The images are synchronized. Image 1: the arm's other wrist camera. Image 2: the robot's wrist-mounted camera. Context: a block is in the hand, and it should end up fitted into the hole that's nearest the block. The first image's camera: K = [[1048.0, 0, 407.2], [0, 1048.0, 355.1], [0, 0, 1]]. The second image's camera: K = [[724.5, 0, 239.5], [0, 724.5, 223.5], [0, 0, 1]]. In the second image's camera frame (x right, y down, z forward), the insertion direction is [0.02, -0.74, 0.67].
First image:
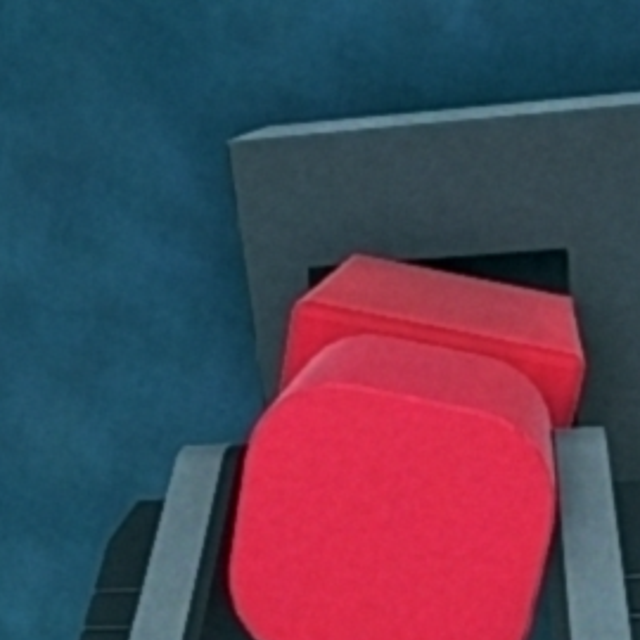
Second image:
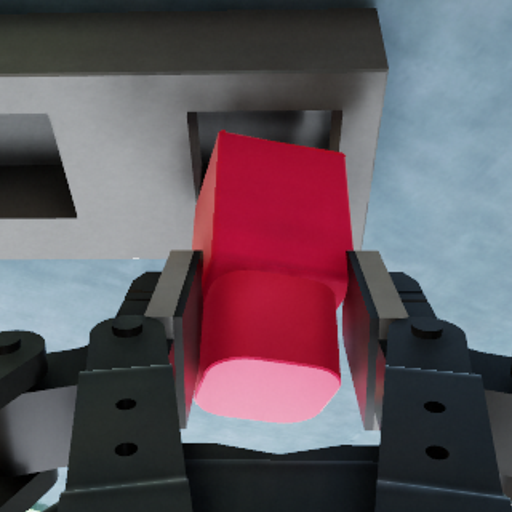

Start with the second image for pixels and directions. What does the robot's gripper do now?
Swing the block's rear end 3.6° to the near side, pivoting on its leading end. Roll it 15.5° counterclockwise, as seen from its rear end. Then guide it straight in.

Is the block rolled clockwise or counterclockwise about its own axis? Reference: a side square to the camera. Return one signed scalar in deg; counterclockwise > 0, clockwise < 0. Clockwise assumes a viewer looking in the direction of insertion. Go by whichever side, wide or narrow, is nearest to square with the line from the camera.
-15.3

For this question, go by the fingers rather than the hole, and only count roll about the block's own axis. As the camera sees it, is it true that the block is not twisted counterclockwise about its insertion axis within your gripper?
Yes

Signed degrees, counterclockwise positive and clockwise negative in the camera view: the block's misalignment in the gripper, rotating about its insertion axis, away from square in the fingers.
-15.4°
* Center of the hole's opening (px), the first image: [446, 382]
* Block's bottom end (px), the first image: [440, 381]
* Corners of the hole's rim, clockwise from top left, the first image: [306, 267], [568, 247], [582, 494], [336, 504]
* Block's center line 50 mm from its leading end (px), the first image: [397, 512]
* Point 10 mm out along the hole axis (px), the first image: [440, 405]
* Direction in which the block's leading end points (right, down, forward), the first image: [0.11, -0.23, 0.97]
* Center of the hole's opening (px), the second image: [264, 167]
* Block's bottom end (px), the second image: [266, 183]
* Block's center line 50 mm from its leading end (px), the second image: [266, 359]
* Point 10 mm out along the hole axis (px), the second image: [264, 195]
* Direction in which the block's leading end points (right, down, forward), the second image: [0.02, -0.78, 0.62]
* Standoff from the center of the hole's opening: 4.0 mm
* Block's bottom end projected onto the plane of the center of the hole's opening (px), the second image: [266, 172]
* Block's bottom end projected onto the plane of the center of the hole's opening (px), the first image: [442, 373]

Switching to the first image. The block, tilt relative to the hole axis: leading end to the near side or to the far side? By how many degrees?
Far side, 3.6°

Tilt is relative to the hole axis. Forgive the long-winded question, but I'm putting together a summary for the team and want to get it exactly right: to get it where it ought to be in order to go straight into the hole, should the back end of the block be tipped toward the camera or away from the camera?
Away
